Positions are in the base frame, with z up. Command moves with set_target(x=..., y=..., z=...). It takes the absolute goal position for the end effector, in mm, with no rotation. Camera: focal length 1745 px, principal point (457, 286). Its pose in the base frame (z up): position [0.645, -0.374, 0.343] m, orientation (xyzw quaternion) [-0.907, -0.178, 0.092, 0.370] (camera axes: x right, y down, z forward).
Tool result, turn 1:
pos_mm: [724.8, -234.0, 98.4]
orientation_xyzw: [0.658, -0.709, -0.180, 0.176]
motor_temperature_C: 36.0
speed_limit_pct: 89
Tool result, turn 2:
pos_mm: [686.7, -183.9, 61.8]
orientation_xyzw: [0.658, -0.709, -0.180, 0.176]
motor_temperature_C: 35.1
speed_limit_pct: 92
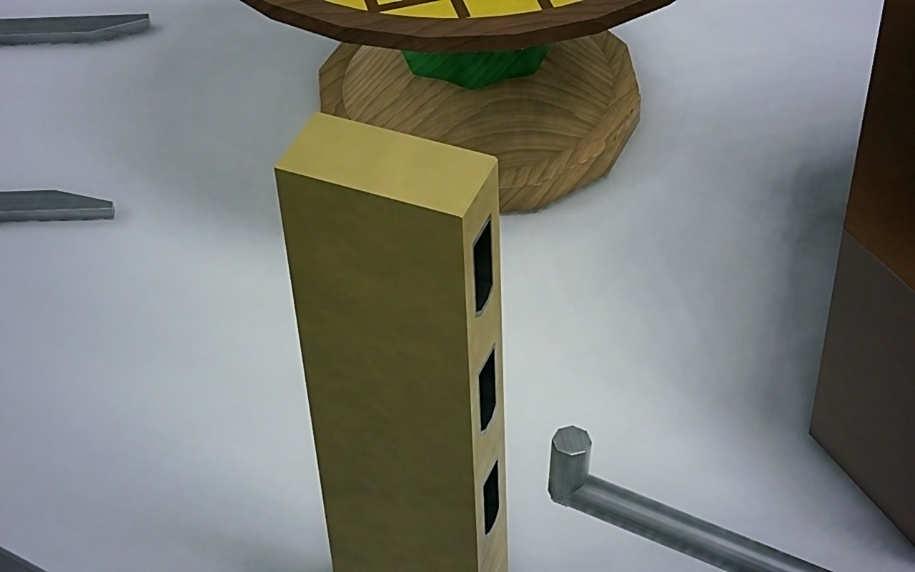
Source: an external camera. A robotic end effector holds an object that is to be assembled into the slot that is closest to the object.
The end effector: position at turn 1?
[724.8, -234.0, 98.4]
